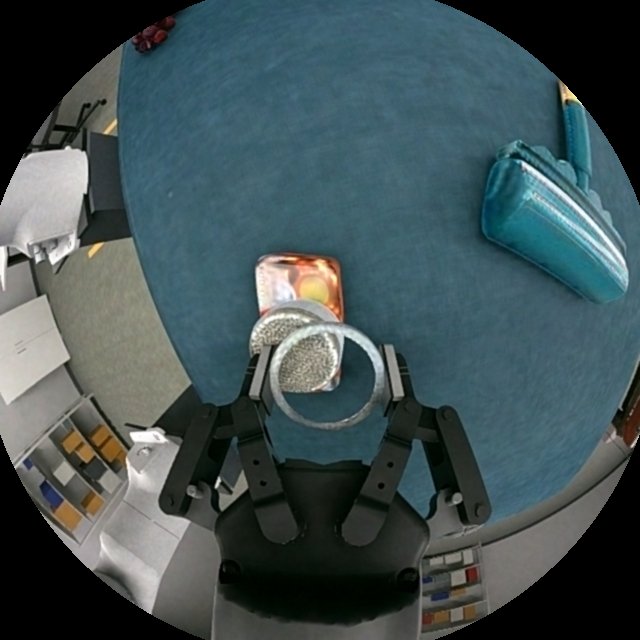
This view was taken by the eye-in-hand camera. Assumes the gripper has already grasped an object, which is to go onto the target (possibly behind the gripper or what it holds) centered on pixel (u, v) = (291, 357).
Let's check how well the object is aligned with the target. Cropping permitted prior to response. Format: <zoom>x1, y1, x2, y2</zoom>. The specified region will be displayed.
<zoom>180, 240, 480, 540</zoom>
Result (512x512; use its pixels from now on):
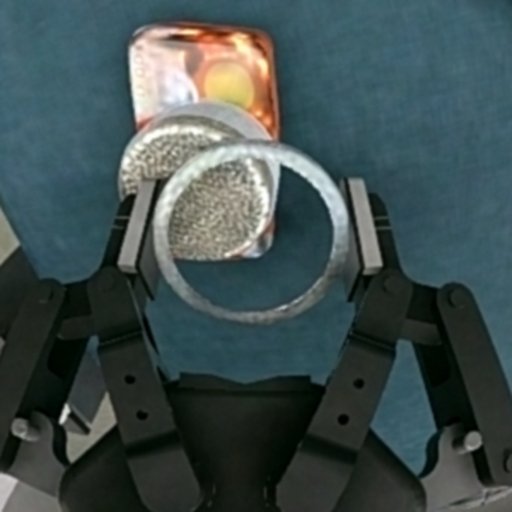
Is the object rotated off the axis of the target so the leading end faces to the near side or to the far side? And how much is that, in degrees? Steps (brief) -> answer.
Leading end at [251, 233]
10 mm back along its center line: [250, 244]
If it were straight, that would be at [247, 251]
The difference has a component of 7.3 px to the near side
At about 2.58 px/mm, that's 7.3 / 2.58 = 2.8 mm
Its rear end leans asin(2.8 / 10) = 16° that way, so its leading end points to the far side
Final answer: 16° to the far side
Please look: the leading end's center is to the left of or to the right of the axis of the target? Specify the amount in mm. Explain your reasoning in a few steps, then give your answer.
Leading end at [251, 233], target at [190, 200]
Gap along the axis ≈ 9.5 mm
Pushed straight on, it lands at [254, 217]
Its miss has a component of 66.3 px right
Scale that way ≈ 2.88 px/mm
Offset = 66.3 / 2.88 = 23.0 mm
Final answer: 23.0 mm right
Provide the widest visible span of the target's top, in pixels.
157
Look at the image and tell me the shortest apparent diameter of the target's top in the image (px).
129
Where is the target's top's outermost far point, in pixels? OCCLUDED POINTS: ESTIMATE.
[173, 256]
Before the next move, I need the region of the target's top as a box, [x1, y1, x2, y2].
[117, 125, 269, 262]
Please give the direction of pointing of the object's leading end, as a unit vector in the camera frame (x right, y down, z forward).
[0.06, -0.11, 0.99]
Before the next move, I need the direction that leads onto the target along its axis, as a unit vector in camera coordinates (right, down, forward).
[0.15, -0.37, 0.92]
